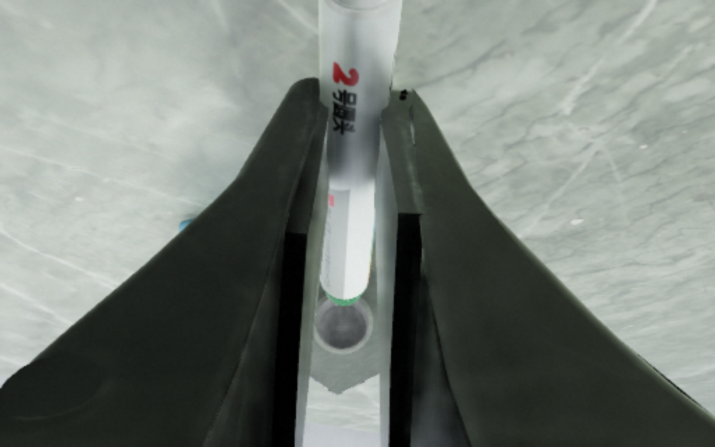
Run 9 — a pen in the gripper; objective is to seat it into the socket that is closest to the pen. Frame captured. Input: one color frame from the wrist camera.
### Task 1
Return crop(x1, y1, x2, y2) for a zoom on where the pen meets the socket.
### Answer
crop(220, 190, 430, 400)
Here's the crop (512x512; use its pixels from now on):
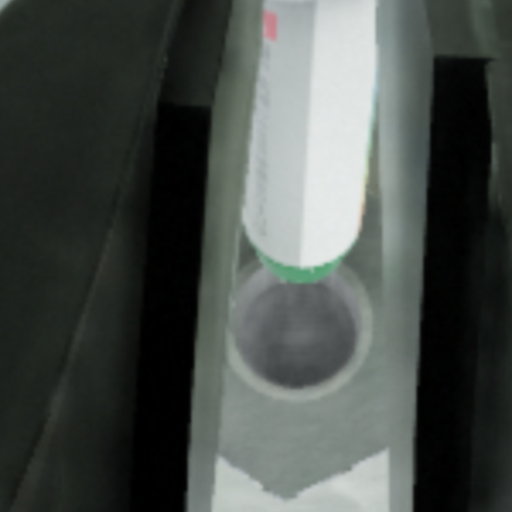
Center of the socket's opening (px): [296, 323]
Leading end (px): [300, 241]
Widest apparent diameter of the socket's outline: 131 px
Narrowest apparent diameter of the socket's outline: 129 px
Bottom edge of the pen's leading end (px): [300, 285]
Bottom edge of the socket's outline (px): [295, 389]
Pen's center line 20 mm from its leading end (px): [305, 158]
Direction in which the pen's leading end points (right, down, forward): [-0.04, 0.44, 0.90]
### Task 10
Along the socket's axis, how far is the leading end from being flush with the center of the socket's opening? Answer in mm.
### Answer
Unclear when looking along the axis: about 0 to 11 mm. A side view would help.
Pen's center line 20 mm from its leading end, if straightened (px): [298, 215]
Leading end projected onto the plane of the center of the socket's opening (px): [301, 249]
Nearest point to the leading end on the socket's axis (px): [295, 317]
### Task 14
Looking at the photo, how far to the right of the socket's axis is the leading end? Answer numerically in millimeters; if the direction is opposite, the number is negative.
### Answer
+0.5
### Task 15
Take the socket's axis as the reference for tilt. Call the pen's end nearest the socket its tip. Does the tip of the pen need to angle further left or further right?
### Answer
Further right
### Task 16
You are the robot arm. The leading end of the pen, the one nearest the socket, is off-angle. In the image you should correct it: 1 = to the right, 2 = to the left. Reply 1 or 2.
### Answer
1
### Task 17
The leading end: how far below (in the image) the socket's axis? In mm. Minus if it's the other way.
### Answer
-7.3
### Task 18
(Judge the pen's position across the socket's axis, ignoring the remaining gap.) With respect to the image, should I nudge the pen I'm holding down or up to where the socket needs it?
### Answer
down
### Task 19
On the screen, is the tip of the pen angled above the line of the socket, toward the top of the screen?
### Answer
No
